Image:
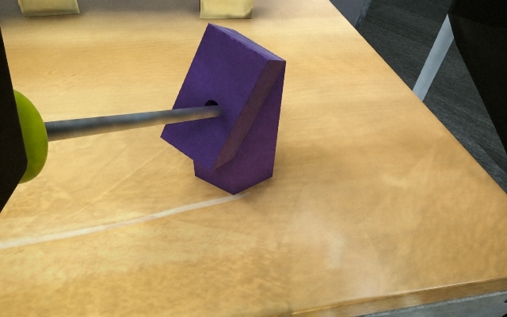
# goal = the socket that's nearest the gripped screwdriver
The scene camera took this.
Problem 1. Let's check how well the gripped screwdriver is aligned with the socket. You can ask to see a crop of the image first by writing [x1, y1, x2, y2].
[160, 70, 260, 170]
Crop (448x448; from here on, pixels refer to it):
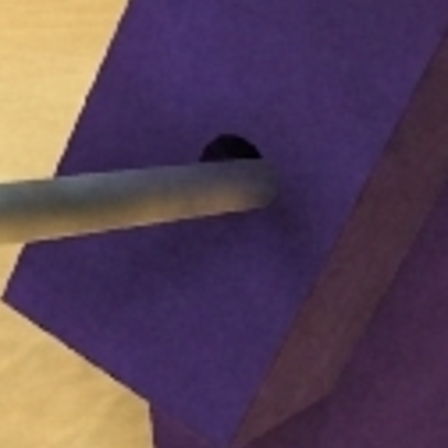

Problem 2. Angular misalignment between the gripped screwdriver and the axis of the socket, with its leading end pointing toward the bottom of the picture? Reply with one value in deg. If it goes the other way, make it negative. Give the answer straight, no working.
+4

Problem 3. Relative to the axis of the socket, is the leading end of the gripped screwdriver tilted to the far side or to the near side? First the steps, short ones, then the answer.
If it were straight, the gripped screwdriver would be seen about 27° from end-on
It's seen about 33° from end-on
Its tail end leans 33 - 27 = 6° to the far side, so its leading end points to the near side
Answer: near side

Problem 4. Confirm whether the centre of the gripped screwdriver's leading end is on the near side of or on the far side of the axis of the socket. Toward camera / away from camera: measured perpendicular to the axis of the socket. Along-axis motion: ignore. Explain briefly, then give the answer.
Leading end at (263, 182), socket at (232, 172)
Gap along the axis ≈ 1.6 mm
Pushed straight in, it lands at (270, 180)
Its miss has a component of 34.7 px to the near side
Scale that way ≈ 9.21 px/mm
Offset = 34.7 / 9.21 = 3.8 mm
Answer: near side
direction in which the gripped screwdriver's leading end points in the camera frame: [0.45, -0.20, 0.87]
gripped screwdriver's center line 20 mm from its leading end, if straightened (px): (158, 209)
